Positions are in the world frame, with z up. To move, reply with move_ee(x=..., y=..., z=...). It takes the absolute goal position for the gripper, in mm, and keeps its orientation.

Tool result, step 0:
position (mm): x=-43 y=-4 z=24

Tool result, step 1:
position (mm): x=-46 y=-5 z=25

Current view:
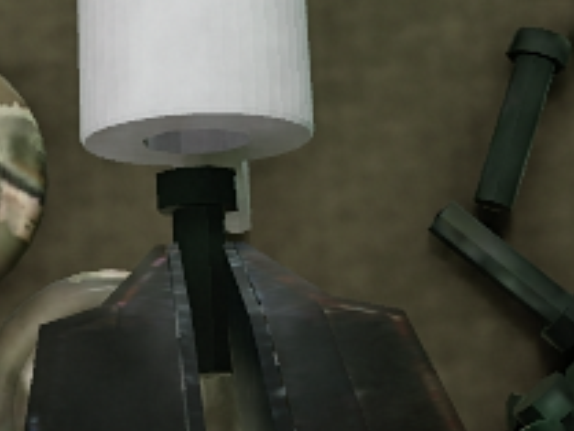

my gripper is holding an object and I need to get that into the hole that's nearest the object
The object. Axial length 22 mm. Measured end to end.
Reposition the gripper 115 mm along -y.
move_ee(x=-46, y=-120, z=25)
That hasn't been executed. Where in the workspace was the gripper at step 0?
x=-43 y=-4 z=24
